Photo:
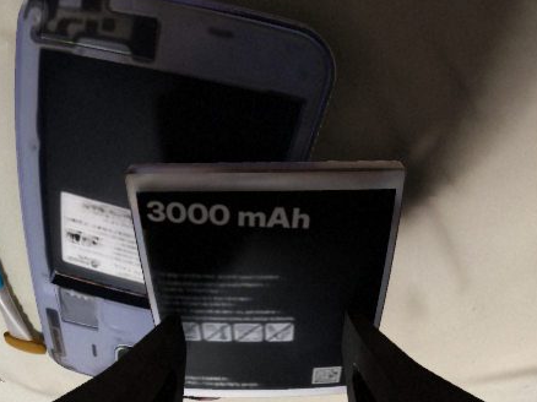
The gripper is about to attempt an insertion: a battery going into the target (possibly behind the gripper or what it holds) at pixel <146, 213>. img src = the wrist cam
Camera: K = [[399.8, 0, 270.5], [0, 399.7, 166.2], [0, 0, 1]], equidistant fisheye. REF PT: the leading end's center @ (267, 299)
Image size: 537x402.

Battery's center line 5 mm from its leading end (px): (267, 311)
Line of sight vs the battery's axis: 41 deg
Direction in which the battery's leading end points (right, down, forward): [-0.02, -0.37, 0.93]
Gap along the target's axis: 12 mm
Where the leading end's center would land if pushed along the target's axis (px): (266, 269)
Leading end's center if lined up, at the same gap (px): (135, 240)

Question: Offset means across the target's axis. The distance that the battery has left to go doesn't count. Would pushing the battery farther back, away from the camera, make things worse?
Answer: Yes

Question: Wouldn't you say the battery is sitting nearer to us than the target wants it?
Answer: No

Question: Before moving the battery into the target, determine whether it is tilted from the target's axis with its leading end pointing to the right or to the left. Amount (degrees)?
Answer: Right, 1 deg

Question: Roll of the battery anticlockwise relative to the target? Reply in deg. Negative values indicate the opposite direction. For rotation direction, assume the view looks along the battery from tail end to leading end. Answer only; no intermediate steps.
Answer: 15

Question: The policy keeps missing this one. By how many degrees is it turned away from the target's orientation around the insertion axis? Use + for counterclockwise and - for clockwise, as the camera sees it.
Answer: 15°

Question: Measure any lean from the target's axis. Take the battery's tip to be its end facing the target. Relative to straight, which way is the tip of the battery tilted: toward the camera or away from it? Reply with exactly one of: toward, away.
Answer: away

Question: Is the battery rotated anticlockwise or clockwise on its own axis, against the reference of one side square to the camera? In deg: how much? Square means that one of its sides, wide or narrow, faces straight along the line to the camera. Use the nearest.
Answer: 0 deg
